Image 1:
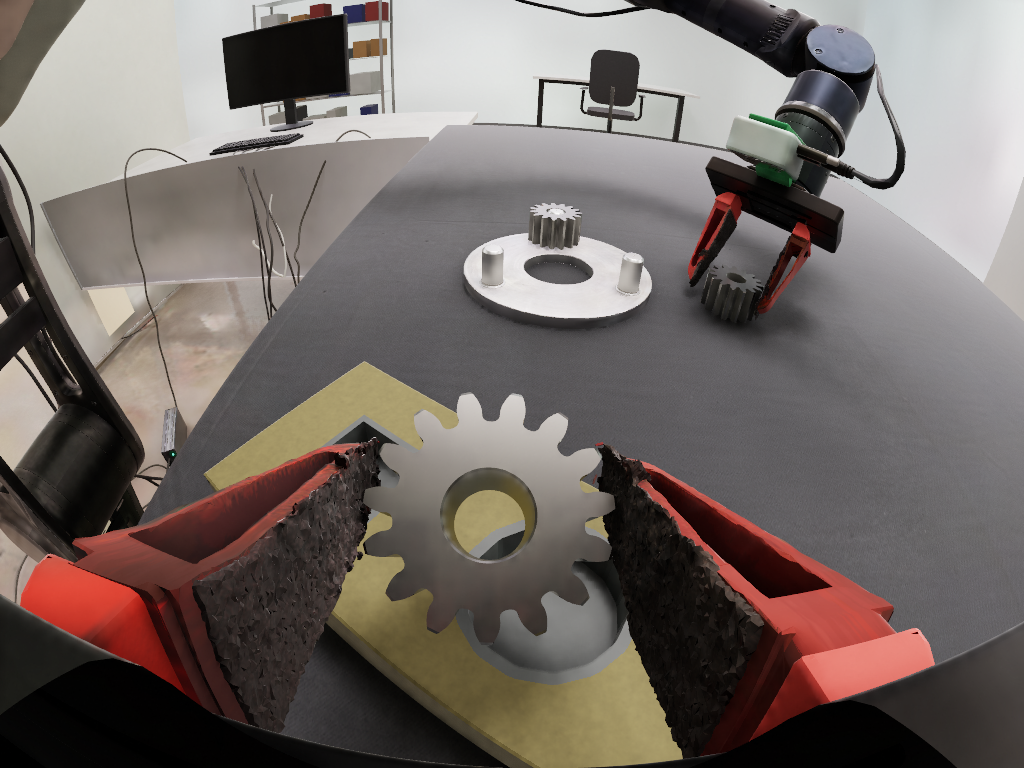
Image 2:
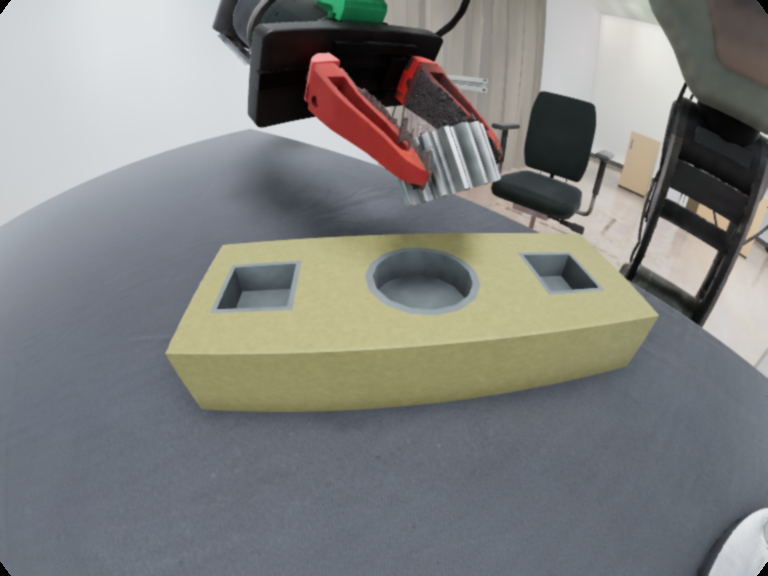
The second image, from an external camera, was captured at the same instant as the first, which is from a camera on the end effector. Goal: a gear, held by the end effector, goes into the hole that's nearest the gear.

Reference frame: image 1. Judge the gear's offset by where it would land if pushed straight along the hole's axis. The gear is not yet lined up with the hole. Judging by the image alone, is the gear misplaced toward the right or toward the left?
Toward the left
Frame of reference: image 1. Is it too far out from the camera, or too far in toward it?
Too far in toward the camera, 2.5 mm.
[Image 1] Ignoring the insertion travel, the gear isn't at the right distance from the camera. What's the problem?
It's too close to the camera.
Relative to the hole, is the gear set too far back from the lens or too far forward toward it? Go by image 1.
Too far forward toward the lens, 2.5 mm.
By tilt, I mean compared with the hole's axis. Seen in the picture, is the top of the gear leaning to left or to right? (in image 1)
right
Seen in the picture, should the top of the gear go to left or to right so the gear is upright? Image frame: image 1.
left
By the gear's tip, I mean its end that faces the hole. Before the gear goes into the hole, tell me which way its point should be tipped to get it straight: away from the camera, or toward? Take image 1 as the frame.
Toward
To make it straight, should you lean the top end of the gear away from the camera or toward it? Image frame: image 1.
away
